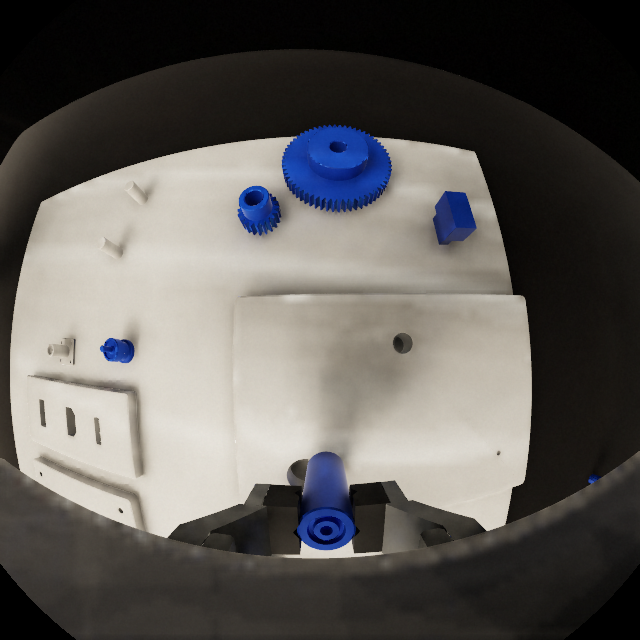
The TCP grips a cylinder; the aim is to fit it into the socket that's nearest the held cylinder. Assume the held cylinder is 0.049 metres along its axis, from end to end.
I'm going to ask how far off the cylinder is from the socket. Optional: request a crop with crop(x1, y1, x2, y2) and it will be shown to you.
crop(270, 410, 400, 540)
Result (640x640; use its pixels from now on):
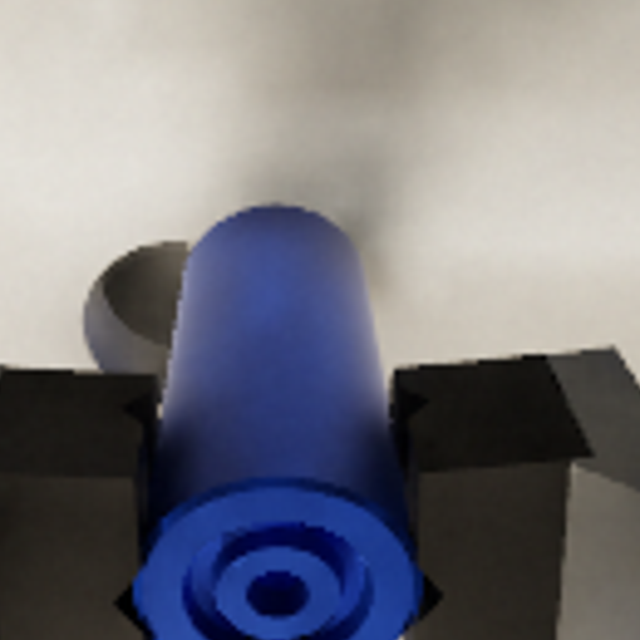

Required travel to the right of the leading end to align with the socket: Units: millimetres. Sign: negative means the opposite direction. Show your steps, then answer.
Leading end at [274, 284], socket at [177, 326]
Gap along the axis ≈ 0.3 mm
Pushed straight in, it lands at [274, 283]
Its miss has a component of 94.9 px to the right
Scale that way ≈ 11.26 px/mm
Offset = 94.9 / 11.26 = 8.4 mm
Final answer: -8.4

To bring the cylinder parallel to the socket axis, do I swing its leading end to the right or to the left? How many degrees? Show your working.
Leading end at [274, 284]
30 mm back along its center line: [276, 441]
If it were straight, that would be at [281, 435]
The difference has a component of 4.5 px to the left
At about 14.76 px/mm, that's 4.5 / 14.76 = 0.3 mm
Its back end leans asin(0.3 / 30) = 1° that way, so its leading end points to the right
Final answer: 1° left

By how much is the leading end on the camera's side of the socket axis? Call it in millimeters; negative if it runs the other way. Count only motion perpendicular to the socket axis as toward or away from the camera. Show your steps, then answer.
Leading end at [274, 284], socket at [177, 326]
Gap along the axis ≈ 0.3 mm
Pushed straight in, it lands at [274, 283]
Its miss has a component of 47.9 px nearer to the camera
Scale that way ≈ 9.91 px/mm
Offset = 47.9 / 9.91 = 4.8 mm
Final answer: 4.8

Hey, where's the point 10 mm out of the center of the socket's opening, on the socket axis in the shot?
[171, 371]

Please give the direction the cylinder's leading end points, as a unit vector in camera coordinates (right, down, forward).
[0.02, 0.14, 0.99]
